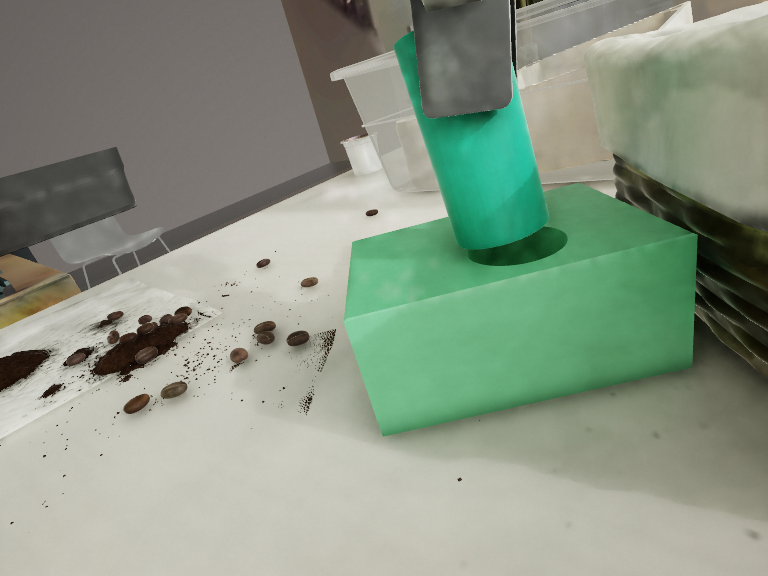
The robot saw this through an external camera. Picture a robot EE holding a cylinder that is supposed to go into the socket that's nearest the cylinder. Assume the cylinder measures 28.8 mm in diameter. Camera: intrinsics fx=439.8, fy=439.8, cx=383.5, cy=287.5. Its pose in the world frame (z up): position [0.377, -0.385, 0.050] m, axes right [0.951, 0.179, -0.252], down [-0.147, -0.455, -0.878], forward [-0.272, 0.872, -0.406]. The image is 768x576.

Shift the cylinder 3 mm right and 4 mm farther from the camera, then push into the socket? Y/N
No. That move goes the wrong way. Swing the cylinder's upper end 7 degrees right and 2 degrees closer to the camera, pivoting on its leading end. Move the cylinder 3 mm right and 4 mm closer to the camera. Then slide it straight in.
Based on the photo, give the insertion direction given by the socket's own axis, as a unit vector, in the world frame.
[0.00, 0.00, -1.00]
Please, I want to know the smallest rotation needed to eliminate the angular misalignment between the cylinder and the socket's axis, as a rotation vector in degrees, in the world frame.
[2, 7, 0]
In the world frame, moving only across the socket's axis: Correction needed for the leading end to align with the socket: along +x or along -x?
+x
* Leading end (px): [501, 230]
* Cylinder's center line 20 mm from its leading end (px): [484, 168]
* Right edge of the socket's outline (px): [567, 236]
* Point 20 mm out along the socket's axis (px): [506, 180]
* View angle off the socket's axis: 68 degrees
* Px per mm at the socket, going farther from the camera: 1.2
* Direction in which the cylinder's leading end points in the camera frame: [0.35, 0.87, 0.34]
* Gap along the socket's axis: 4 mm
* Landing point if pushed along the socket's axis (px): [503, 241]
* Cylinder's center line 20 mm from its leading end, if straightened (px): [492, 166]
